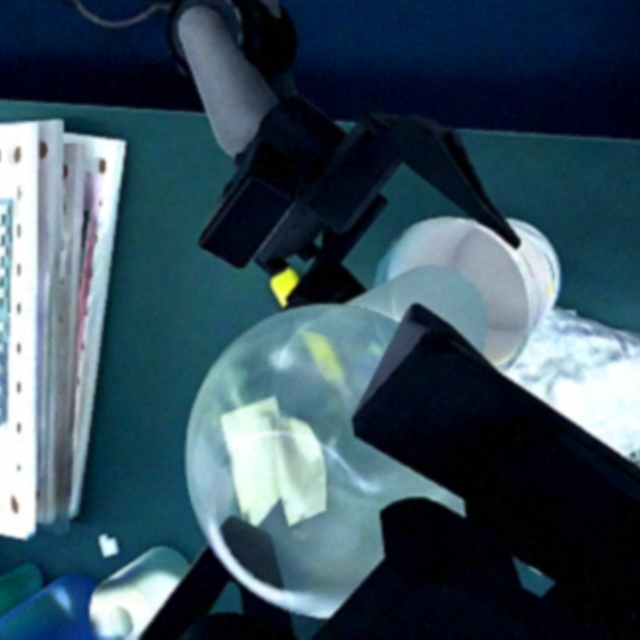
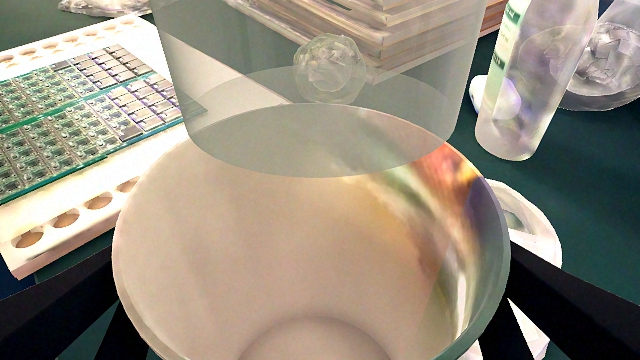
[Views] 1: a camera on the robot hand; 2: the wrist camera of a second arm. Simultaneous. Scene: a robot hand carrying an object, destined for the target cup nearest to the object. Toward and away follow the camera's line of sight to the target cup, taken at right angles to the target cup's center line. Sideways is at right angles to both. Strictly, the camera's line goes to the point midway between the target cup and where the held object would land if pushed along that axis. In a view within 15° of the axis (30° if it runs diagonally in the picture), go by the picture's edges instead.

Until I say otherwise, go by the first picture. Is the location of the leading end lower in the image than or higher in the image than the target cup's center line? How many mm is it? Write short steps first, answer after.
Leading end at (433, 319), target cup at (447, 303)
Gap along the axis ≈ 24.6 mm
Pushed straight in, it lands at (450, 310)
Its miss has a component of 7.2 px down in the image
Scale that way ≈ 2.0 px/mm
Offset = 7.2 / 2.0 = 3.6 mm
Answer: lower, 3.6 mm

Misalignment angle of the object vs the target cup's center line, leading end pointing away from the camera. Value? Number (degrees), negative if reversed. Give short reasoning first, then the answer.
If it were straight, the object would be seen about 23° from end-on
It's seen about 20° from end-on
Its back end leans 23 - 20 = 3° towards the camera, so its leading end points away from the camera
Answer: 3

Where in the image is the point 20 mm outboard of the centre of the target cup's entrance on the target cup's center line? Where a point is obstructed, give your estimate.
(434, 310)

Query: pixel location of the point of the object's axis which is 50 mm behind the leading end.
(406, 354)

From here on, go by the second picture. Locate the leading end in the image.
(320, 106)

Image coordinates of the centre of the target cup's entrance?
(312, 204)

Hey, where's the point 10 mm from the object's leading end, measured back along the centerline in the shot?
(319, 56)

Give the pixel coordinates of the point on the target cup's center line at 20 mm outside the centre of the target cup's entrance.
(311, 134)

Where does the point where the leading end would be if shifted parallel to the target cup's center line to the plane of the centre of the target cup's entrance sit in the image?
(320, 195)

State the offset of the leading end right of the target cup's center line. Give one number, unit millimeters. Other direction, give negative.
1.8
